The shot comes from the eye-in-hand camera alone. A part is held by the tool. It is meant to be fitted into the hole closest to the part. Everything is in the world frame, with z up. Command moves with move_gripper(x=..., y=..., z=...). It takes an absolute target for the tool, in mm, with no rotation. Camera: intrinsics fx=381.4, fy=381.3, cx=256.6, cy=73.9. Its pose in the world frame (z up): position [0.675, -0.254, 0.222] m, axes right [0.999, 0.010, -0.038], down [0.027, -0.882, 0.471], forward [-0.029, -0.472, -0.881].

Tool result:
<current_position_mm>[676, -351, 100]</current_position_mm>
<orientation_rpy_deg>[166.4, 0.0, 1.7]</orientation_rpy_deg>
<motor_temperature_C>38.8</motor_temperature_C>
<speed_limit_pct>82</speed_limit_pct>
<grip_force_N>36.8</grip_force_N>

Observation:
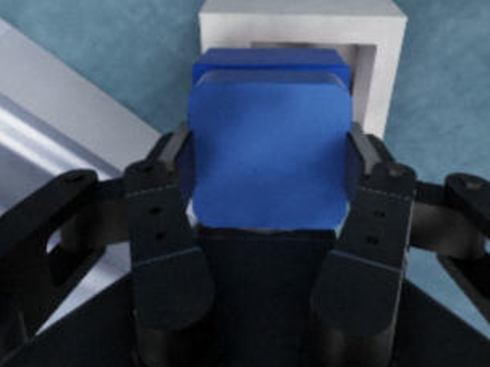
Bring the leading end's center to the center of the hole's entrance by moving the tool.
move_gripper(x=696, y=-351, z=88)
